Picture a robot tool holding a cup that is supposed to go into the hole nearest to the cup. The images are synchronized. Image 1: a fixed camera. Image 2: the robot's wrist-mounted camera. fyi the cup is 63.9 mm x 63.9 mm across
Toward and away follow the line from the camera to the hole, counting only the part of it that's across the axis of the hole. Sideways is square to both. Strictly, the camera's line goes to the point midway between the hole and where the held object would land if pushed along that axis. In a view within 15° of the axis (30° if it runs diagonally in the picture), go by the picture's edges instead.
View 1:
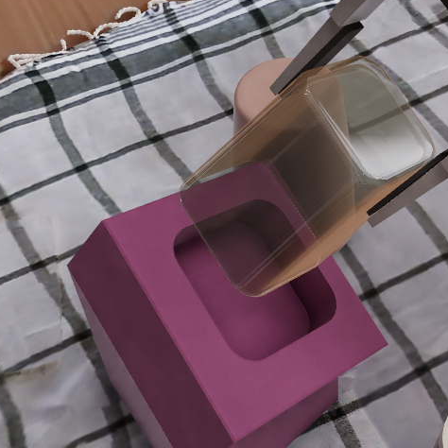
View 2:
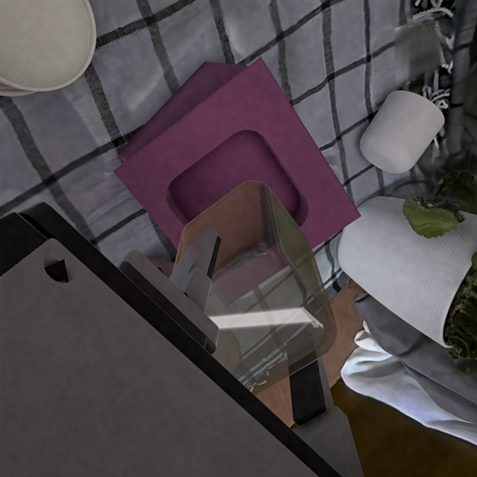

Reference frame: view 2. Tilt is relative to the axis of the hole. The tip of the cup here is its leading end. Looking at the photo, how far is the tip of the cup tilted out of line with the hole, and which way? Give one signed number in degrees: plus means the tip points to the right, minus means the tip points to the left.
3.8°

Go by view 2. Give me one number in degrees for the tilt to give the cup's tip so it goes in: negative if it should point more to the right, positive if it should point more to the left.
+3.8°

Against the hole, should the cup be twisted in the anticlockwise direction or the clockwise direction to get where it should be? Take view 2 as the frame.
clockwise

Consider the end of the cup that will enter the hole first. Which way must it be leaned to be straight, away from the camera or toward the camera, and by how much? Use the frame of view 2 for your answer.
Away from the camera, 1.6°

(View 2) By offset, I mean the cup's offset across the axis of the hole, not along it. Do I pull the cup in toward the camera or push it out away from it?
Pull it in toward the camera, 24.7 mm.
